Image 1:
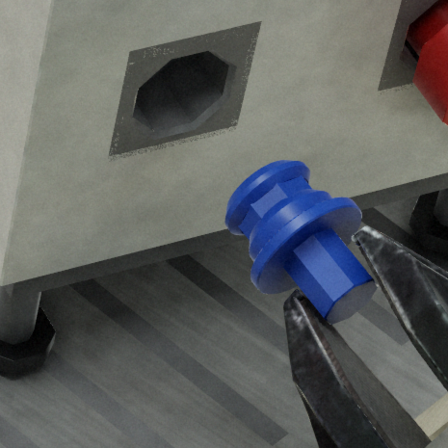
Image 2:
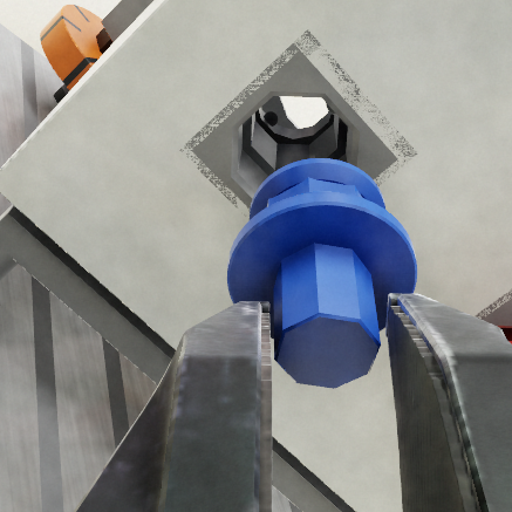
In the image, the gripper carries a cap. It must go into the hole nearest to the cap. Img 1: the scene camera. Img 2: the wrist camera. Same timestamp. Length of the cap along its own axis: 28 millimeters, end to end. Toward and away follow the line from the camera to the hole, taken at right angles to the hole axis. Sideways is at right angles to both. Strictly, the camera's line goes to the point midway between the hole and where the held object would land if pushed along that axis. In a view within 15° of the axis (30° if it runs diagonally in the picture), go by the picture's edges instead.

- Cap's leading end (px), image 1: [259, 187]
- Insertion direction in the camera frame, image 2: [0.04, -0.46, 0.89]
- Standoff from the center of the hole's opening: 28.9 mm
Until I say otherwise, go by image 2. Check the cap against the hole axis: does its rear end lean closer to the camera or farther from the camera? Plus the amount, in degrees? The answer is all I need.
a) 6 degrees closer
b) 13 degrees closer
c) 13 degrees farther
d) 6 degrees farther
c
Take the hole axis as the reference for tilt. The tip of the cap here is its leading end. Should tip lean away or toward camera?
away
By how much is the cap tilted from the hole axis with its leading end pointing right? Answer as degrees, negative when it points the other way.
-1
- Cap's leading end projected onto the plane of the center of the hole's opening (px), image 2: [313, 142]
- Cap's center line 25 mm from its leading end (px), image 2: [325, 335]
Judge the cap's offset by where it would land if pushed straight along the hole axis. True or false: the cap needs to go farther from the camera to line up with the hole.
True
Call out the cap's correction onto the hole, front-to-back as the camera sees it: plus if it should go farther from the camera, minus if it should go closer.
+2.0 mm
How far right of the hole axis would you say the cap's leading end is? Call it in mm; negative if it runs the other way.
2.9
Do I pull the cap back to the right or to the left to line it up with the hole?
left
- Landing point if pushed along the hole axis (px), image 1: [188, 79]
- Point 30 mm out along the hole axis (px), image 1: [257, 206]
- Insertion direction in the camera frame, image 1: [-0.44, -0.69, 0.58]
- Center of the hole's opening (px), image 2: [295, 154]
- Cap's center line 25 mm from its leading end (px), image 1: [342, 290]
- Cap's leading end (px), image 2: [316, 207]
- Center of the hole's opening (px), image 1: [183, 93]
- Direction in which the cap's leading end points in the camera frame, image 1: [-0.57, -0.72, 0.39]
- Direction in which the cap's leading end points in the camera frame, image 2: [0.01, -0.65, 0.76]
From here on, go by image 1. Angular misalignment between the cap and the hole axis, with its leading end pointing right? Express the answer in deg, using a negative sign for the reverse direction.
-5
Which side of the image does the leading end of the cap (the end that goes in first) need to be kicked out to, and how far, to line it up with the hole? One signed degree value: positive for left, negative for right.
-5°
